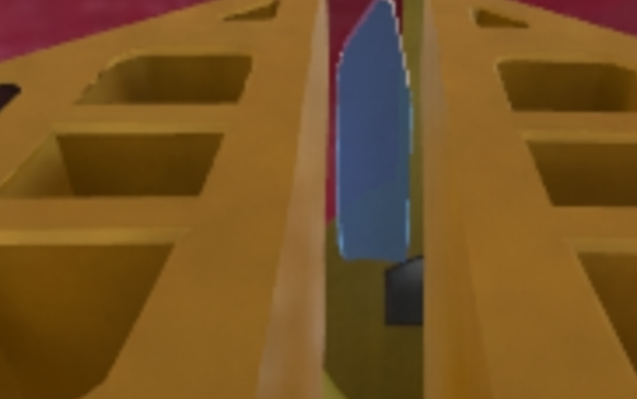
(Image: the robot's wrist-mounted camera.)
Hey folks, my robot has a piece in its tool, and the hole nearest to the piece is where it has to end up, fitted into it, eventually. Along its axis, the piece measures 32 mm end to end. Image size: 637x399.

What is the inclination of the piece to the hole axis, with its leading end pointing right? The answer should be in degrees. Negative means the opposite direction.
1
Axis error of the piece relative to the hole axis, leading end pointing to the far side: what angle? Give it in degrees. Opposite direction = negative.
-17
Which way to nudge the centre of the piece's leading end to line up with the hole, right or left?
right
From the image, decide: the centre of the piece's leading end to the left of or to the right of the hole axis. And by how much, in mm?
8 mm left
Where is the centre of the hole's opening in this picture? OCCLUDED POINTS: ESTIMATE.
(444,288)
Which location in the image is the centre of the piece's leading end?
(374,254)
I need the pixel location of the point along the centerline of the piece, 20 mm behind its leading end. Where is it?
(375,94)
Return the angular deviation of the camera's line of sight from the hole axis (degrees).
34
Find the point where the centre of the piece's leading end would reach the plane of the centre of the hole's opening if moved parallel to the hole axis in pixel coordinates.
(373,284)
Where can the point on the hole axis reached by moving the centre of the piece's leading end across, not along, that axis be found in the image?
(446,258)
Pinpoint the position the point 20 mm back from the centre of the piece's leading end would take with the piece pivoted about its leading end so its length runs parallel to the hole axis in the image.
(374,128)
